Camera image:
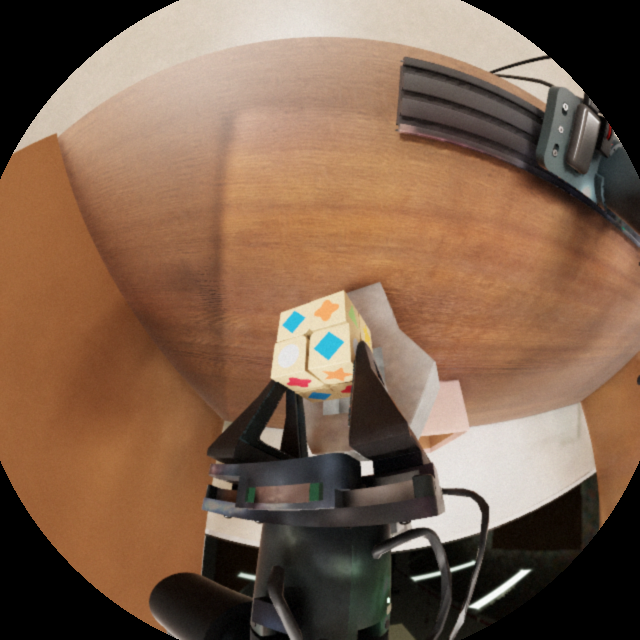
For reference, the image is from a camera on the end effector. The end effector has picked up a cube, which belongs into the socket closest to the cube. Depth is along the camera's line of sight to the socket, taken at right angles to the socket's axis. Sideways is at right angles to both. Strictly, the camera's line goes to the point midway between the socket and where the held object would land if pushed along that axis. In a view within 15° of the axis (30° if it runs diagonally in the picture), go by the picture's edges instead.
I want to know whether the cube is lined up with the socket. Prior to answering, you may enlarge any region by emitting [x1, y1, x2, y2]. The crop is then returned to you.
[280, 280, 440, 440]
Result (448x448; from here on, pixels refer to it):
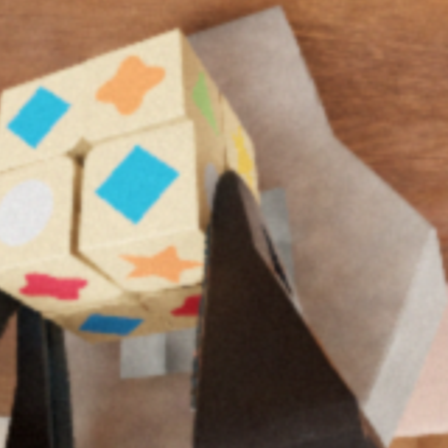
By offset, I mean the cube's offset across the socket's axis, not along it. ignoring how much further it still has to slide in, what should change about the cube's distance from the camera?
make it closer
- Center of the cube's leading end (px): (174, 243)
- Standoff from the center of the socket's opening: 19.9 mm
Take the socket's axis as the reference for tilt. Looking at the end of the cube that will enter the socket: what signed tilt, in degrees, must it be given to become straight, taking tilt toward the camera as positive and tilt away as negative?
4.4°
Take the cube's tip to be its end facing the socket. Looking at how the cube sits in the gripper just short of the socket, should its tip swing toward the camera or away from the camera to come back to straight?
Its tip should swing 4.4° toward the camera.
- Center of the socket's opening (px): (204, 282)
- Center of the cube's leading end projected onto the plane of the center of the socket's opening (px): (202, 275)
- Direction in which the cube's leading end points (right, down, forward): [0.47, 0.54, 0.70]
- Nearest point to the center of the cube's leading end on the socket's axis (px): (176, 250)
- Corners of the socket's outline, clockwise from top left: (128, 224), (284, 185), (300, 352), (118, 379)
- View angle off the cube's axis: 34.1 degrees
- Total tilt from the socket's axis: 5.0 degrees
